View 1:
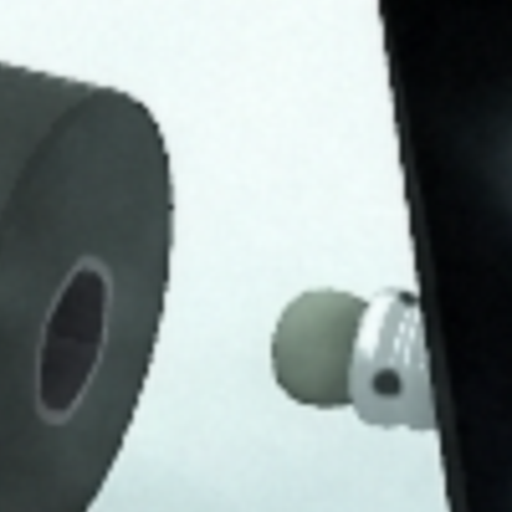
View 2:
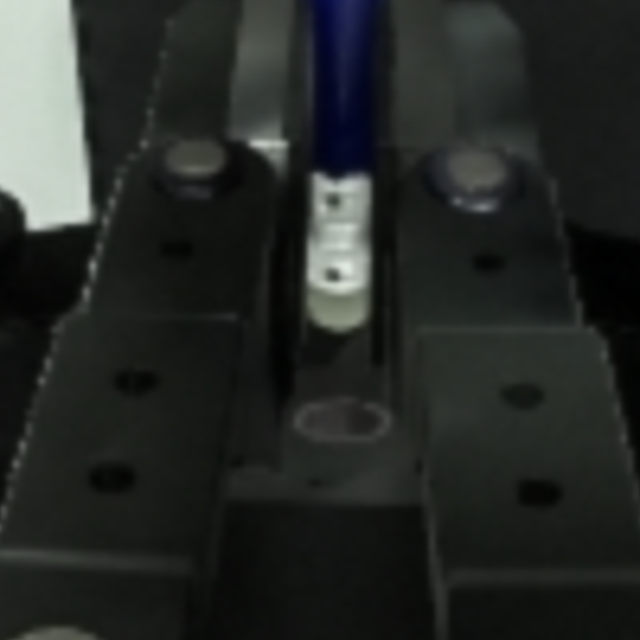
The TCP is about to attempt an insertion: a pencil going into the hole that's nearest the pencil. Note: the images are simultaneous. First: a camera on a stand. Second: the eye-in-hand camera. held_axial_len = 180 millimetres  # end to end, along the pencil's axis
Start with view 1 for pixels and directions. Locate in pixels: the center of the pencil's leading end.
(276, 341)
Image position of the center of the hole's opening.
(73, 341)
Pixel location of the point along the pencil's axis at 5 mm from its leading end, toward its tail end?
(366, 354)
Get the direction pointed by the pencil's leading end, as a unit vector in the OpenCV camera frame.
[-0.89, -0.19, 0.42]
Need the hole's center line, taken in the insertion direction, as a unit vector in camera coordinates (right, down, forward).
[-0.90, -0.29, 0.32]
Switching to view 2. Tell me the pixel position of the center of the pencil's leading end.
(339, 324)
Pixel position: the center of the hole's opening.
(342, 420)
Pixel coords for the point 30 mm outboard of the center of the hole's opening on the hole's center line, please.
(340, 130)
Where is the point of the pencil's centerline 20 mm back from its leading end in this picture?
(342, 136)
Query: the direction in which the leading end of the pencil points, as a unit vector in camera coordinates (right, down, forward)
[-0.01, 0.91, 0.41]
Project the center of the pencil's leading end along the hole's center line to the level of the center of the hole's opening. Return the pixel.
(339, 435)
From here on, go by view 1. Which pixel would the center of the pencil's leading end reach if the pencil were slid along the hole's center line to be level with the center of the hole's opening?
(75, 287)
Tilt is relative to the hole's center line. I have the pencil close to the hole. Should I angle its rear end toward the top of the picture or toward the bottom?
Bottom
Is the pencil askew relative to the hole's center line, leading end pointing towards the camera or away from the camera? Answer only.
Away
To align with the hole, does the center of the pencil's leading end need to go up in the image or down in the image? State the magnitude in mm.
3 mm down
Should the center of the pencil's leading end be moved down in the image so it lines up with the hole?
Yes
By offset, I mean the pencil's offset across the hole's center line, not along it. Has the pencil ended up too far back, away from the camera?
No
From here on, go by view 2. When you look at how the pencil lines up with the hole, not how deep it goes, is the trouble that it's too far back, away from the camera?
No
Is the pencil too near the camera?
Yes
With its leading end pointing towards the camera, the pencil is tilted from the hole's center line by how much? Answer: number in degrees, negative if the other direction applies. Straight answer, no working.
-8
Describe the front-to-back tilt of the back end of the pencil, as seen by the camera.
Leaning toward the camera
